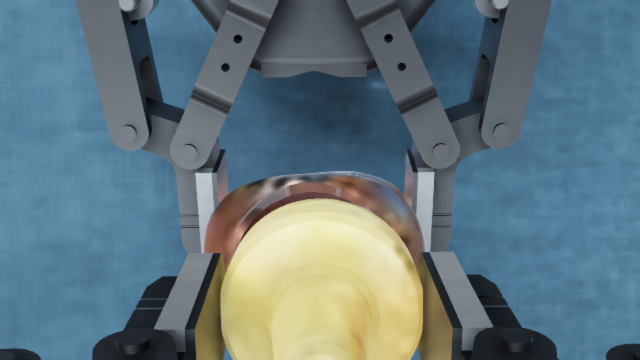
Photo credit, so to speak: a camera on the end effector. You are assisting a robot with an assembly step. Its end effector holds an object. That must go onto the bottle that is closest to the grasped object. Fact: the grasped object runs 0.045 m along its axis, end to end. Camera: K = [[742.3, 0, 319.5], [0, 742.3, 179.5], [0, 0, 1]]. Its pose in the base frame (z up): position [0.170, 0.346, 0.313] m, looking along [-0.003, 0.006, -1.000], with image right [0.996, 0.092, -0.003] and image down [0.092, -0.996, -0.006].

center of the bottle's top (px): (313, 273)
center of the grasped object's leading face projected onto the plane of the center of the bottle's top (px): (321, 286)

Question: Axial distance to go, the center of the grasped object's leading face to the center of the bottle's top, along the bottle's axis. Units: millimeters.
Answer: Unclear when looking along the axis: roughly 0 to 15 mm. A side view would help.
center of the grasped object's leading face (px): (321, 291)
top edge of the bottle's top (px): (313, 192)

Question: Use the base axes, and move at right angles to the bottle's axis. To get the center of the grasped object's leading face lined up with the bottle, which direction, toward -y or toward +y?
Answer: +y

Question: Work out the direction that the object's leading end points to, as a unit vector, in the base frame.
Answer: [-0.01, 0.16, -0.99]

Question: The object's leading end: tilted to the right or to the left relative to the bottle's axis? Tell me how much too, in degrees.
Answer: 0°

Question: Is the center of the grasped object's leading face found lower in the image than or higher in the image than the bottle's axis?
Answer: lower

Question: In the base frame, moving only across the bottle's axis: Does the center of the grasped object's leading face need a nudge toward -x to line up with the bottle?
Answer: yes

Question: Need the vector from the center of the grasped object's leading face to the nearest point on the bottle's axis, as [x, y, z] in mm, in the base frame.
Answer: [-2.2, 3.0, 0.0]
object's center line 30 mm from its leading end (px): (321, 342)
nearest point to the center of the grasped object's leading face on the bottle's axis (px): (312, 277)

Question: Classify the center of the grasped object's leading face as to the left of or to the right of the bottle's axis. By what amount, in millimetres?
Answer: right, 2 mm

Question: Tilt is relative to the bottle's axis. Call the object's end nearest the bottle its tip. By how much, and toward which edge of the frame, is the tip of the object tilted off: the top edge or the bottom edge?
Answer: 9° toward the top edge

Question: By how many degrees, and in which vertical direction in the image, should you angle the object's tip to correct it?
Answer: 9° down

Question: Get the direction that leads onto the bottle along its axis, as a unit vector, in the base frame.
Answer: [0.00, 0.00, -1.00]
